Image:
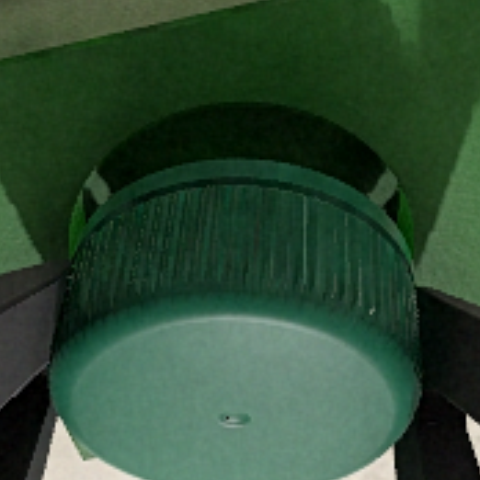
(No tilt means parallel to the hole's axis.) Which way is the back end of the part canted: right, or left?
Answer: It's canted left.

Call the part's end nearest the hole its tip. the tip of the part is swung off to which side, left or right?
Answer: right

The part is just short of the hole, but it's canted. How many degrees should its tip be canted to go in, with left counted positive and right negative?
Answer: +3°

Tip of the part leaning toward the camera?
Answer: Yes

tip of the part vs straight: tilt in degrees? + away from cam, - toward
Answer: -11°

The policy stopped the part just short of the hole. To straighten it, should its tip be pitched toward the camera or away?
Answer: Its tip should be pitched away from the camera.

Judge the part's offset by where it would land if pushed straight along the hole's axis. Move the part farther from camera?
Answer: No
